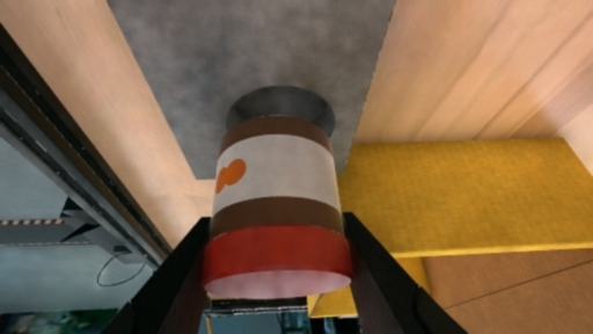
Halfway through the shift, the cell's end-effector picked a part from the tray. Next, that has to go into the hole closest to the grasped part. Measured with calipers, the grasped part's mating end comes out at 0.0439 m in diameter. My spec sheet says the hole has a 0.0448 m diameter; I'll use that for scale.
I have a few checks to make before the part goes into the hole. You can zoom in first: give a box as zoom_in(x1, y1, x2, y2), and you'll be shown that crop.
zoom_in(70, 24, 380, 334)
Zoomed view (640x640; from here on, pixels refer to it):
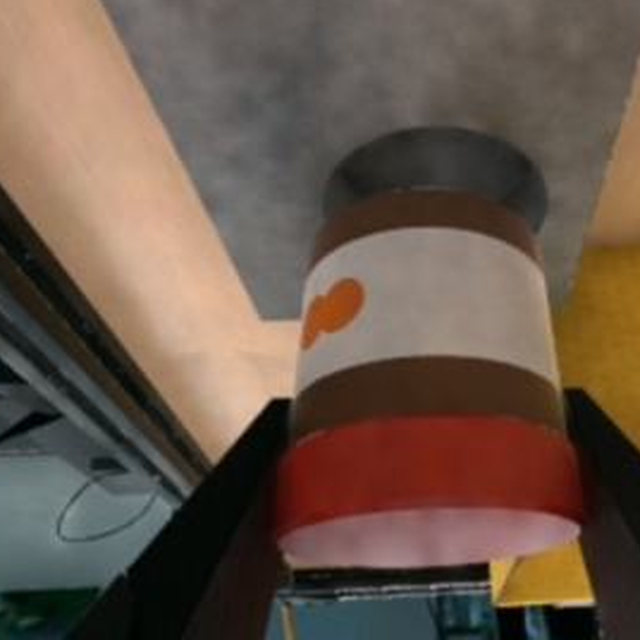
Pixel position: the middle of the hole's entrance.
(436, 214)
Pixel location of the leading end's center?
(426, 258)
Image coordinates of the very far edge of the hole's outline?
(437, 278)
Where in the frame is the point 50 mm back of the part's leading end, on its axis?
(431, 529)
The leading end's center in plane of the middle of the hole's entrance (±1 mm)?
No
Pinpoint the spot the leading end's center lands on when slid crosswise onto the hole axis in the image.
(438, 251)
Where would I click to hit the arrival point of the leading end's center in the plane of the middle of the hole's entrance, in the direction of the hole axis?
(425, 221)
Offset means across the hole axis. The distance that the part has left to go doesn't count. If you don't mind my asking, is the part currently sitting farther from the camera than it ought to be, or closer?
farther
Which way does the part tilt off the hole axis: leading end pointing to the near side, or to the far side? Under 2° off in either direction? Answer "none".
none
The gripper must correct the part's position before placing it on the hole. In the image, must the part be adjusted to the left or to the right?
To the right
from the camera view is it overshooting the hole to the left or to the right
to the left
